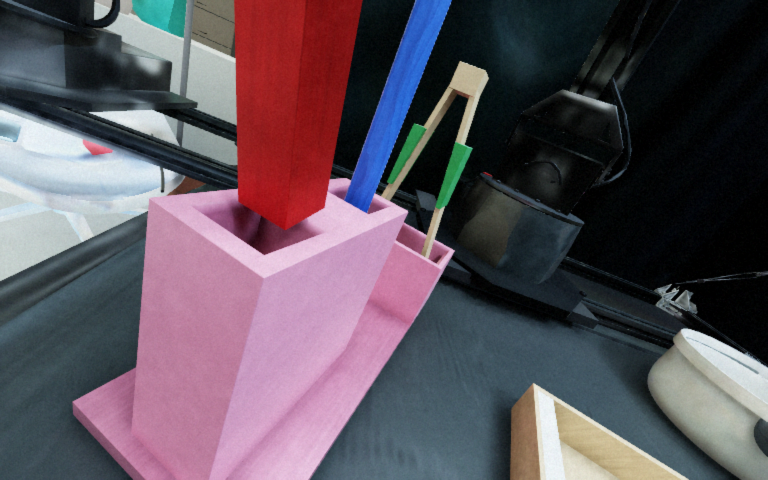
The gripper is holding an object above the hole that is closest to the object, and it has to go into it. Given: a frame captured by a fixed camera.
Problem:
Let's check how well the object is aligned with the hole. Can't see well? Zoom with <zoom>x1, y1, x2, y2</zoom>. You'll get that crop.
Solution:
<zoom>150, 0, 460, 310</zoom>
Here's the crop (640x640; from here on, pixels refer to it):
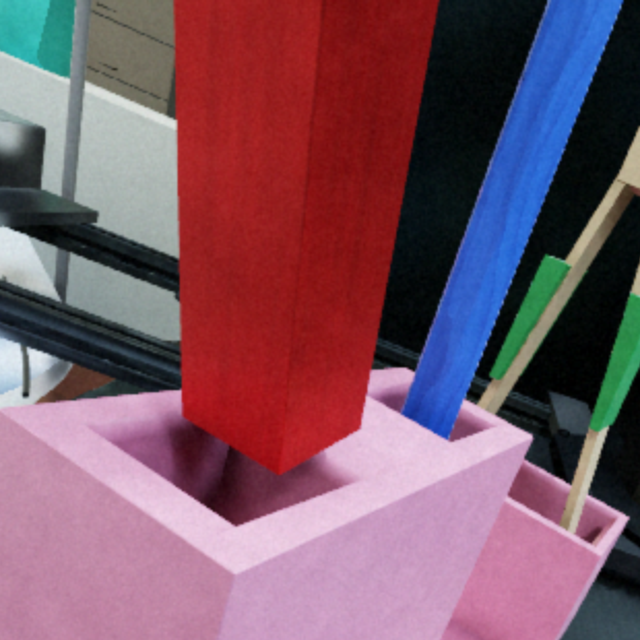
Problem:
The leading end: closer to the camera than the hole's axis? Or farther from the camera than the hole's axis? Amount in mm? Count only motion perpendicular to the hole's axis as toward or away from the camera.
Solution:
farther, 1 mm
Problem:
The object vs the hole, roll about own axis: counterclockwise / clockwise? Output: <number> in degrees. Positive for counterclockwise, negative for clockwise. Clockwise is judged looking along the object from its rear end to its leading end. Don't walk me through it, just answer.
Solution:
+1
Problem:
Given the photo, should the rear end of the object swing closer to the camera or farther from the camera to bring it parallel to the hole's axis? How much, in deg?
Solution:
farther, 11°
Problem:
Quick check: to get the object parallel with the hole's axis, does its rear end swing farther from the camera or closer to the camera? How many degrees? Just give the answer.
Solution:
farther, 11°
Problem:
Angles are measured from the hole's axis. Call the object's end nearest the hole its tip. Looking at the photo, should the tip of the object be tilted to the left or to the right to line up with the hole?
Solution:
To the left.
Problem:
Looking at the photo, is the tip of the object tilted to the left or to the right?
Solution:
To the right.
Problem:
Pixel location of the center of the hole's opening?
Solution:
(237, 454)
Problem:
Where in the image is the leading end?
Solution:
(275, 424)
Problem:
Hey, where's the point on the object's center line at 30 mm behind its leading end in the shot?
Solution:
(298, 162)
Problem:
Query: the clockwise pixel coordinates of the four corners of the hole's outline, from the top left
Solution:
(90, 425), (237, 404), (359, 478), (235, 523)
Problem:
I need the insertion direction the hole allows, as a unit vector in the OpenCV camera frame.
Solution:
[-0.37, 0.84, 0.39]
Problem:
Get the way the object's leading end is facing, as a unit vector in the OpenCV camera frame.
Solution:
[-0.27, 0.76, 0.59]
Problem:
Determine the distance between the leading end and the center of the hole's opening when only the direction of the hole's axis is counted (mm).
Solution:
5 mm
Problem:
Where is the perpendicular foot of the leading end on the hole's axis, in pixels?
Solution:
(245, 420)
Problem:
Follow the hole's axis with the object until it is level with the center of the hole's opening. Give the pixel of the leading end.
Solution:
(266, 456)
